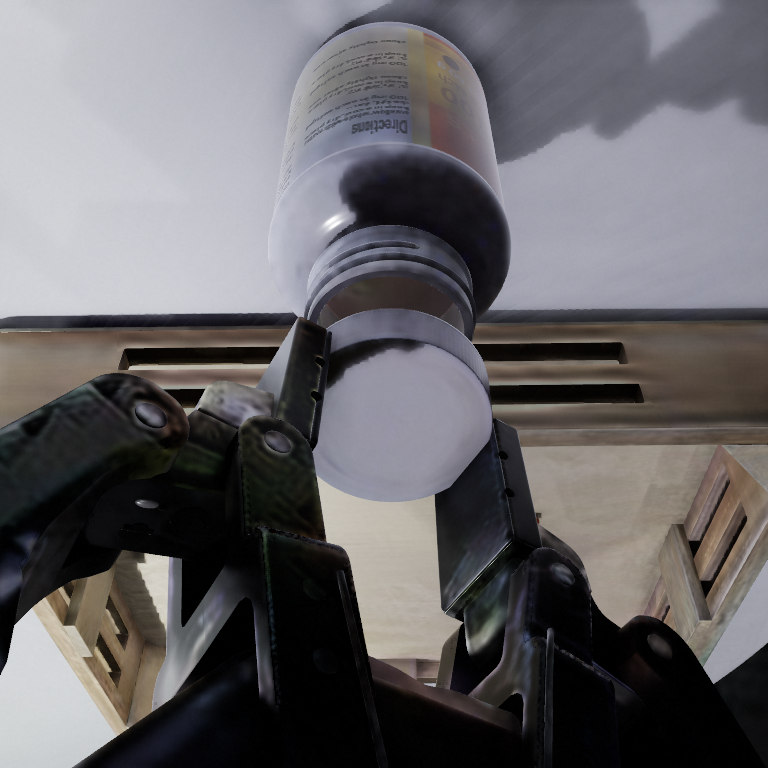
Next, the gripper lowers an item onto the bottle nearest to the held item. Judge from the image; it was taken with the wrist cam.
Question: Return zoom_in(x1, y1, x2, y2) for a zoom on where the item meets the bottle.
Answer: zoom_in(290, 160, 600, 470)
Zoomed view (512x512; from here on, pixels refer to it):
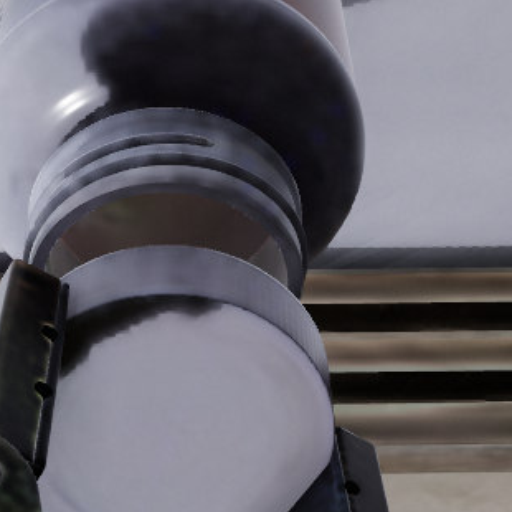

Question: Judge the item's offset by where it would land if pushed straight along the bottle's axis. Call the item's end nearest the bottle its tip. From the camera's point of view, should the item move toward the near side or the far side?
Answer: Toward the near side.

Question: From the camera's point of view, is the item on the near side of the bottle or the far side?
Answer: The far side.

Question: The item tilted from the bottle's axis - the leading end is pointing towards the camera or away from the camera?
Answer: away

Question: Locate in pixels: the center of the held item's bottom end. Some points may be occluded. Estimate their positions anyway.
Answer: (167, 386)

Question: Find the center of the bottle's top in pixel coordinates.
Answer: (165, 290)

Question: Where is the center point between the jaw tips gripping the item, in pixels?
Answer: (156, 408)

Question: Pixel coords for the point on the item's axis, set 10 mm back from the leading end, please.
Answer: (167, 433)

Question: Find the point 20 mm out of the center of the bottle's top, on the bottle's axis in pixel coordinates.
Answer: (166, 406)

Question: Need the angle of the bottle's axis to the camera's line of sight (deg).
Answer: 43

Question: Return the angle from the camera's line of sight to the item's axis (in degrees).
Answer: 34

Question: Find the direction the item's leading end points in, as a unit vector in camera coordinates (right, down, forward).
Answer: [0.01, -0.54, 0.84]

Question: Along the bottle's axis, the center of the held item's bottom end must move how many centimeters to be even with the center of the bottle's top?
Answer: 1.14 cm

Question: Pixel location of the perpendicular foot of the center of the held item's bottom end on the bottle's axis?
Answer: (166, 354)

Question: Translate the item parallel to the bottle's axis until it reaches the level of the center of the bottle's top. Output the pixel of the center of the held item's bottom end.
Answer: (166, 322)
